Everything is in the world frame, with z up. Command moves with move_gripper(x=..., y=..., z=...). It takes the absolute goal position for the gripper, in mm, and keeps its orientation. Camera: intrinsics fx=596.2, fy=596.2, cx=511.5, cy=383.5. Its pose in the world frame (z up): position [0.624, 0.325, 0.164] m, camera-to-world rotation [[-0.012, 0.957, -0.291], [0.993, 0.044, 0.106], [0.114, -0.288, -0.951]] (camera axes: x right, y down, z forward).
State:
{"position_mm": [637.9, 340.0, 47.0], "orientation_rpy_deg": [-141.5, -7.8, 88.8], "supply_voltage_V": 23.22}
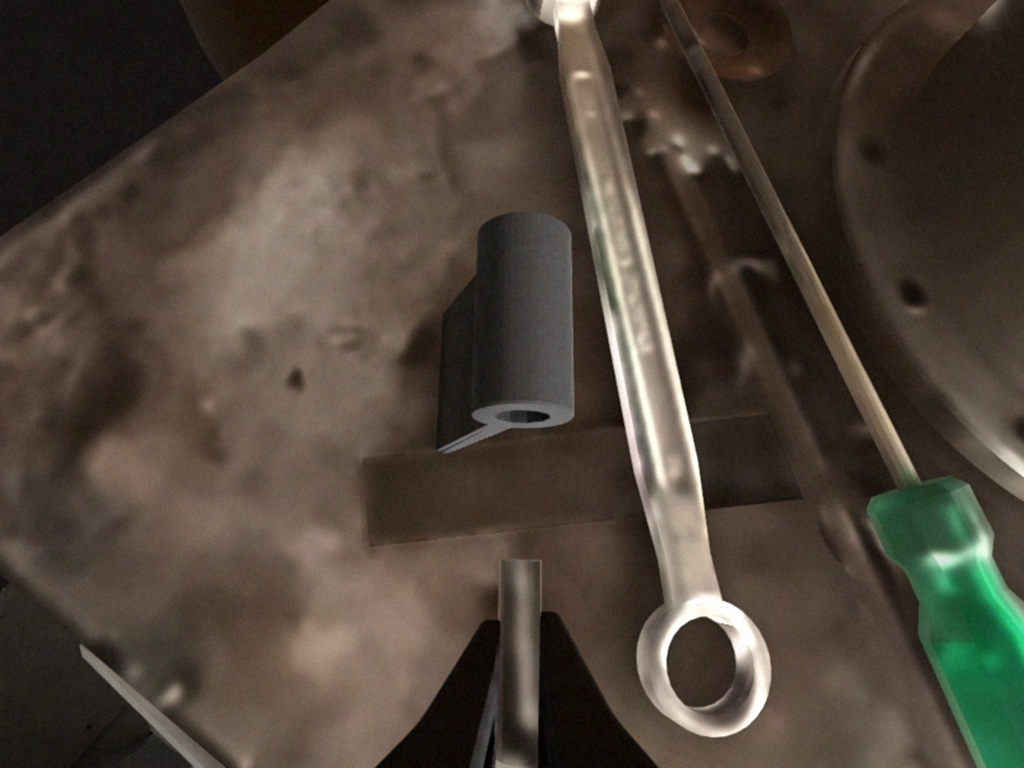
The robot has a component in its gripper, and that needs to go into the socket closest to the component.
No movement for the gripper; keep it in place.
move_gripper(x=637.9, y=340.0, z=47.0)
